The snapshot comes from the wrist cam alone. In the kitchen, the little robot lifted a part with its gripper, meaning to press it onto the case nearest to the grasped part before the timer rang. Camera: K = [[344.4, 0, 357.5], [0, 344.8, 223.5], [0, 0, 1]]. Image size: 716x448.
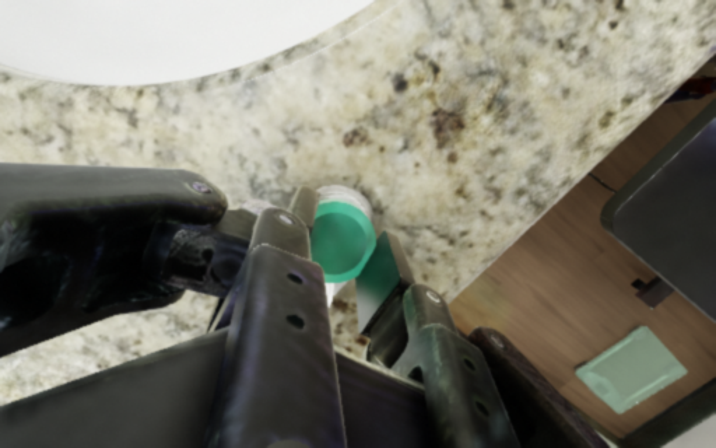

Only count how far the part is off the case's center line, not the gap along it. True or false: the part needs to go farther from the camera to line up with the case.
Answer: False

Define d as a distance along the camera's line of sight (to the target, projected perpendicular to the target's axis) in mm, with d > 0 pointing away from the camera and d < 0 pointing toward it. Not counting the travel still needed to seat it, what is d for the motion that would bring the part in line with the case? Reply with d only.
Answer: -2

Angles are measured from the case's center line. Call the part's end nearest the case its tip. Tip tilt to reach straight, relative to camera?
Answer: 9° toward the camera.

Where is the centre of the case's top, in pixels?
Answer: (335, 228)

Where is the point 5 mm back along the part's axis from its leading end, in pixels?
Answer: (334, 241)

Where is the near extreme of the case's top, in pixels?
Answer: (340, 196)

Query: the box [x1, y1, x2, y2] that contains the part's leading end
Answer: [293, 198, 372, 274]

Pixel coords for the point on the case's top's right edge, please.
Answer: (369, 233)

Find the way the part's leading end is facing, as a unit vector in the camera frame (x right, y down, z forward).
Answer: [-0.12, -0.23, 0.97]

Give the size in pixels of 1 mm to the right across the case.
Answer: 2.5

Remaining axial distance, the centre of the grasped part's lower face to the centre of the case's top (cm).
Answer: 0.3 cm

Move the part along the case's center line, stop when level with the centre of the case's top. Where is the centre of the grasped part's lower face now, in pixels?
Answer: (333, 234)

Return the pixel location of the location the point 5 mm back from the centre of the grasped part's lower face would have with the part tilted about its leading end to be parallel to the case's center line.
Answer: (332, 243)

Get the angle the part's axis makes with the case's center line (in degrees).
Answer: 10 degrees
